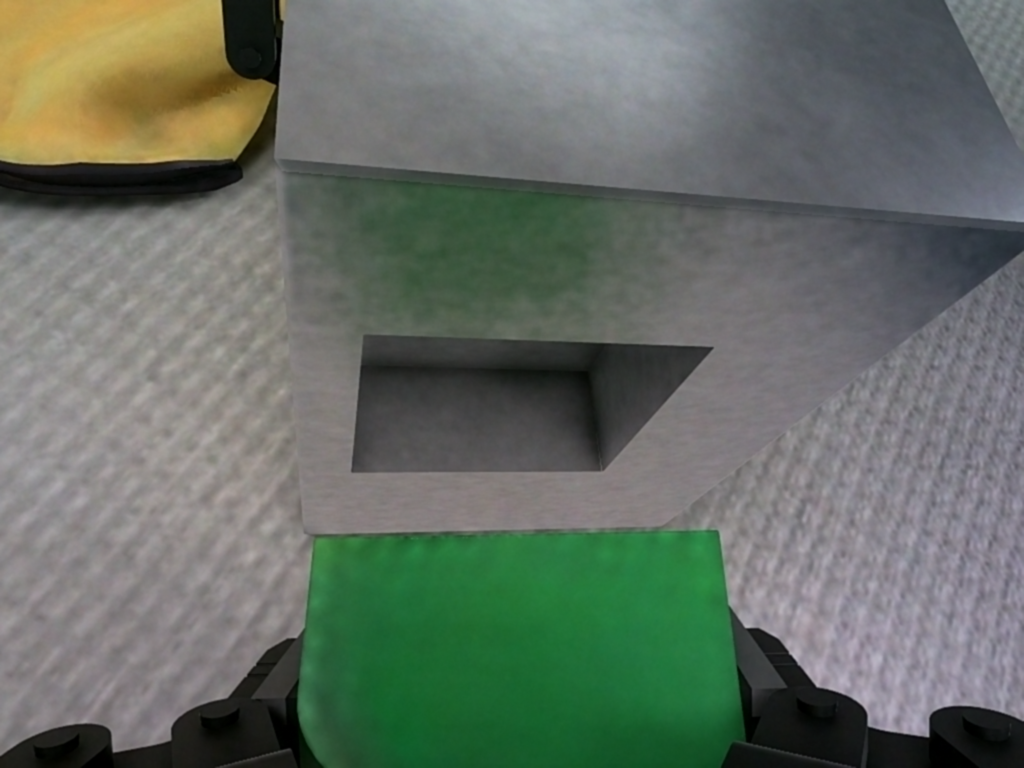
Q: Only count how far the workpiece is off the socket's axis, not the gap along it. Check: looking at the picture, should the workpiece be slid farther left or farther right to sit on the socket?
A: Farther right
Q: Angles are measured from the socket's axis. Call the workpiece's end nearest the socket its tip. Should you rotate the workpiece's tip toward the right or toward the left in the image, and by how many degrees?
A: Toward the left, 4.4°
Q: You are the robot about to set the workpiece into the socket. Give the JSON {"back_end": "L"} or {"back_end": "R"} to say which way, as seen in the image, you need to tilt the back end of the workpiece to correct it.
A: {"back_end": "R"}
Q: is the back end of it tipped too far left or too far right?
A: left
